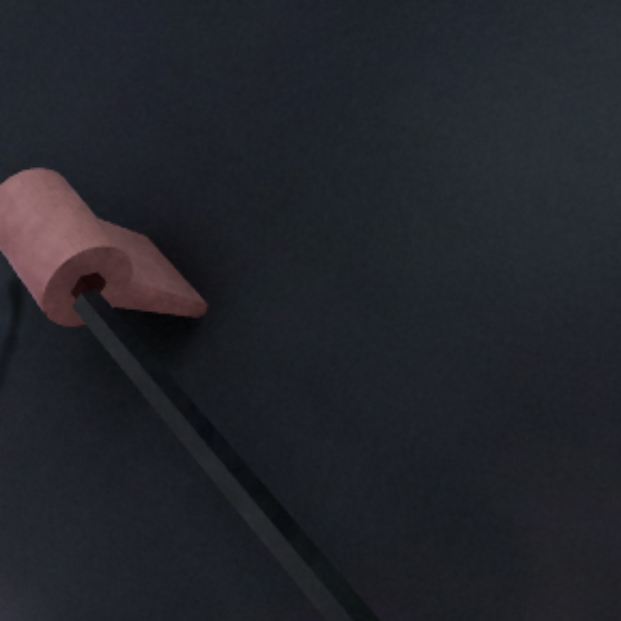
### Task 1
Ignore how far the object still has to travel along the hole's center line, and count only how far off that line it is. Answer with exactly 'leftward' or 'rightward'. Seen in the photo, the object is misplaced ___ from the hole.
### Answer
leftward
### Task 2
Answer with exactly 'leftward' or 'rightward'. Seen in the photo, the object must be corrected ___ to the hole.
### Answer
rightward
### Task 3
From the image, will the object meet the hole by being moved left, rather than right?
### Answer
No
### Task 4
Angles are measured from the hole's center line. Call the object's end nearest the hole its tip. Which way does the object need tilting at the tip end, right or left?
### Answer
Right
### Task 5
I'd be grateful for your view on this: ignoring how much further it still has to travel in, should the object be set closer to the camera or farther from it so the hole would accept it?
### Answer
farther
